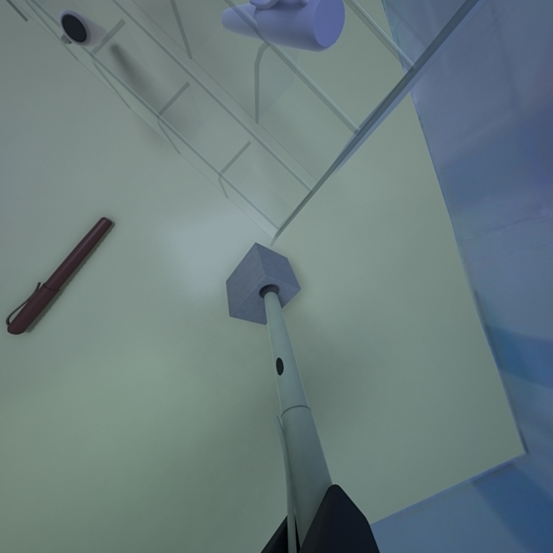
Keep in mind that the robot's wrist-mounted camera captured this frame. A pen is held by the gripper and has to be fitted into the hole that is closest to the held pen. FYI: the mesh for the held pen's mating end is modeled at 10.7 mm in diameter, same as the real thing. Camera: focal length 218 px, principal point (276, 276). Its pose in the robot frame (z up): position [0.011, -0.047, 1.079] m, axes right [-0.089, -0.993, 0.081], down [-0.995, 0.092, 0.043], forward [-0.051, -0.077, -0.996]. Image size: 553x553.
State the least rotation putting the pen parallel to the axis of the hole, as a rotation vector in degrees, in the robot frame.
[5, -12, 2]
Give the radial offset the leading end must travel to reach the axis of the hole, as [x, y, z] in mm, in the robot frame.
[1.5, 0.3, 1.4]
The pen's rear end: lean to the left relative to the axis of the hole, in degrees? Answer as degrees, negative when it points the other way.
3
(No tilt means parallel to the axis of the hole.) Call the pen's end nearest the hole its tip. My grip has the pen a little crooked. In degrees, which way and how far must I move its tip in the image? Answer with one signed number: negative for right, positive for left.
3°
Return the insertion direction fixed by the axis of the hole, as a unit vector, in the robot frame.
[0.66, 0.12, -0.75]
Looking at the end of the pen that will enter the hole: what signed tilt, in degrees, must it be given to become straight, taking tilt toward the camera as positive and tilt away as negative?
13°
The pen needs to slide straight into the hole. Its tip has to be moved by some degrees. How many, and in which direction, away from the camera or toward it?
13 degrees, toward the camera.
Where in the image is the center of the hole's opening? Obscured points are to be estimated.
(269, 291)
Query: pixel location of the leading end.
(270, 296)
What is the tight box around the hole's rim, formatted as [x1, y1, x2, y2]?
[259, 284, 279, 298]
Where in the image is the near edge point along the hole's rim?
(267, 284)
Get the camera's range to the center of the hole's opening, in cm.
16.4 cm
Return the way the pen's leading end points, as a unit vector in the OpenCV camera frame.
[-0.15, -0.51, 0.85]
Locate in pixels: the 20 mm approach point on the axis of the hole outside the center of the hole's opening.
(275, 312)
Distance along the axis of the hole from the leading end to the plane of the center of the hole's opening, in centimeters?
0.27 cm
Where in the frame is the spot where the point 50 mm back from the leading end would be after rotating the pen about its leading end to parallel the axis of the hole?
(289, 358)
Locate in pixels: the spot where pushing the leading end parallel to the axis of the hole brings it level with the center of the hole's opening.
(269, 293)
